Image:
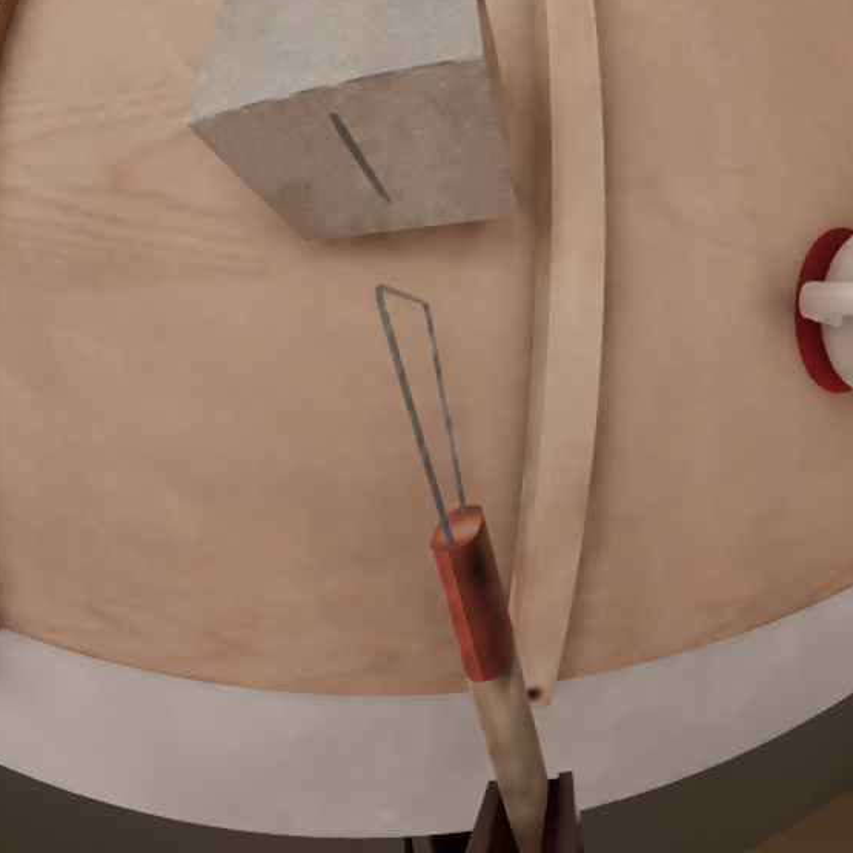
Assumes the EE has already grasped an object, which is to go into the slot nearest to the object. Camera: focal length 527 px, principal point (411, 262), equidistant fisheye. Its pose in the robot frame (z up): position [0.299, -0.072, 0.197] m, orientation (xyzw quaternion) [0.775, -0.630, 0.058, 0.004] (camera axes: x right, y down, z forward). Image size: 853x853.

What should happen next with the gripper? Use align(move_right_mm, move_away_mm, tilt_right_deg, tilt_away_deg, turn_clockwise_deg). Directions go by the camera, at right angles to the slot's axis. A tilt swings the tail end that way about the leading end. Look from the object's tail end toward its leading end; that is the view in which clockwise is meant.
align(-9.9, 12.0, -14, -11, -1)
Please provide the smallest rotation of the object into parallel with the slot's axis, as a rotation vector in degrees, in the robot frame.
[-6, 9, -14]
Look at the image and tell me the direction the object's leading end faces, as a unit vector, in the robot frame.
[0.90, 0.41, -0.15]
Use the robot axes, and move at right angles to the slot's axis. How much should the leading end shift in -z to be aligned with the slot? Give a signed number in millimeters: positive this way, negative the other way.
+12
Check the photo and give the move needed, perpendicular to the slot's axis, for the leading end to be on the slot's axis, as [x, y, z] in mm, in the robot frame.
[-5.6, 8.7, -11.7]
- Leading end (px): (404, 292)
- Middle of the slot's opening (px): (364, 164)
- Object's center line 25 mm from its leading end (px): (434, 415)
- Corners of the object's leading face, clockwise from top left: (372, 281), (379, 279), (427, 299), (422, 300)
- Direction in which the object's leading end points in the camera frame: [-0.23, -0.95, 0.20]
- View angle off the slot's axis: 56.2 deg
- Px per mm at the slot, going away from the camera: 2.2
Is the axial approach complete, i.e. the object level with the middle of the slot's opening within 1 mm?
No
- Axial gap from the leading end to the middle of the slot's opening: 38 mm
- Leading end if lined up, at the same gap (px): (356, 309)
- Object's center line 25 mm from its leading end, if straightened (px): (403, 418)
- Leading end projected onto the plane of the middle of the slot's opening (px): (406, 137)
